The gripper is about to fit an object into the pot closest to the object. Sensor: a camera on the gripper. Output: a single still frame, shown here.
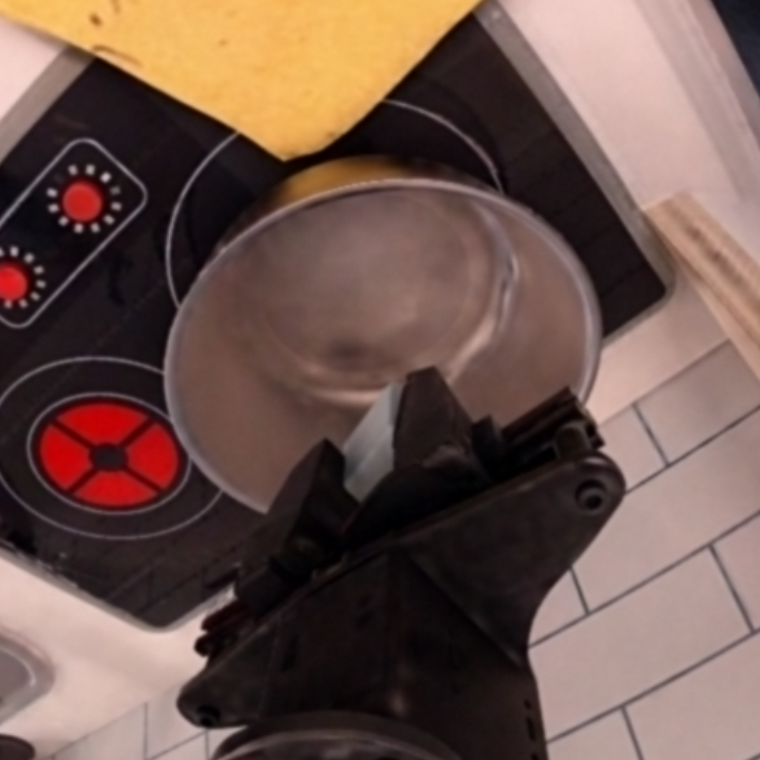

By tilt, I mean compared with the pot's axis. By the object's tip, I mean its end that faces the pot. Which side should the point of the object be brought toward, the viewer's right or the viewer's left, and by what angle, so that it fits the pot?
The viewer's left, 7°

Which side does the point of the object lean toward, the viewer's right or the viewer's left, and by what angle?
The viewer's right, 7°

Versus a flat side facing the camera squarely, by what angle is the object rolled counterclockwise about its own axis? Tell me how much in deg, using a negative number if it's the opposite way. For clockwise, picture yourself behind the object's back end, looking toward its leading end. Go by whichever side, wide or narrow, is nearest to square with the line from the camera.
-35

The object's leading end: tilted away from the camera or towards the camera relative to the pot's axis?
away

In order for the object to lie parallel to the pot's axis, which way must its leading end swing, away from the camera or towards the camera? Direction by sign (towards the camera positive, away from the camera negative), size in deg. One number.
15

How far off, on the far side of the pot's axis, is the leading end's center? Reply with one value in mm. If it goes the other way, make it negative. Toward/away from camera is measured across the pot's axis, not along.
9.8

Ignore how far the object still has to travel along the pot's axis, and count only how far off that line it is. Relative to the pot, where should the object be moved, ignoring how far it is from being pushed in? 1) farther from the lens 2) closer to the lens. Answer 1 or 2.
2
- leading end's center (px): (405, 435)
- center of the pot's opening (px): (390, 384)
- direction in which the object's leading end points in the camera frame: [0.01, -0.48, 0.88]
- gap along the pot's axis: 9.7 mm
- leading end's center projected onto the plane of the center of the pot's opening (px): (399, 411)
